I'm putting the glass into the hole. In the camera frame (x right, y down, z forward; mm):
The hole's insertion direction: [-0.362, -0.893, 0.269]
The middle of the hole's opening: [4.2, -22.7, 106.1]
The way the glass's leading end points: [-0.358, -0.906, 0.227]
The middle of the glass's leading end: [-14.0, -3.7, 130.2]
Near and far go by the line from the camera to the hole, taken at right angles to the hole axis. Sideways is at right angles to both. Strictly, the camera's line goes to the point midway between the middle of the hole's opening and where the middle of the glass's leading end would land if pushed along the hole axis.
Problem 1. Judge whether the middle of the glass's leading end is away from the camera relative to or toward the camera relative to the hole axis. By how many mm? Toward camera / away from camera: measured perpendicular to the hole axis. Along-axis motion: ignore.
away, 26 mm

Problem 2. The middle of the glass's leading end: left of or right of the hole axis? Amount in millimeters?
left, 24 mm

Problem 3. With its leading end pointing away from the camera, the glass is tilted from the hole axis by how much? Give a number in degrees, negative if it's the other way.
-2.5

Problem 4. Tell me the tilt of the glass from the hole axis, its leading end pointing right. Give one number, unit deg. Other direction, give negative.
0.5
